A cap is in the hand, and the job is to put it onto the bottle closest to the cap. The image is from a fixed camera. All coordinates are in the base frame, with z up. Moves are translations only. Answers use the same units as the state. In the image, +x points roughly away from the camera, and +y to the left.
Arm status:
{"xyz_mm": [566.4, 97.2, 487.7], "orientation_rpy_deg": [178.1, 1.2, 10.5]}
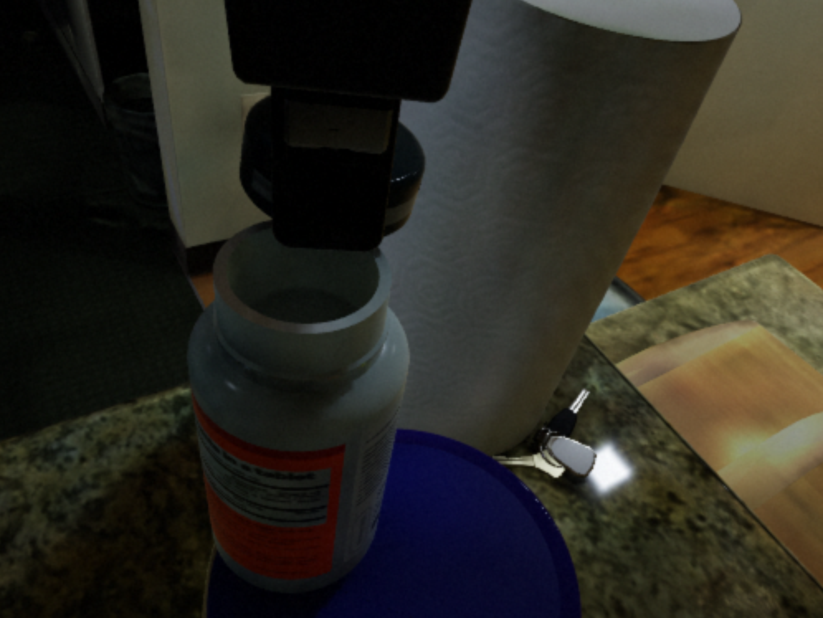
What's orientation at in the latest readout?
[178.1, 1.2, 10.5]
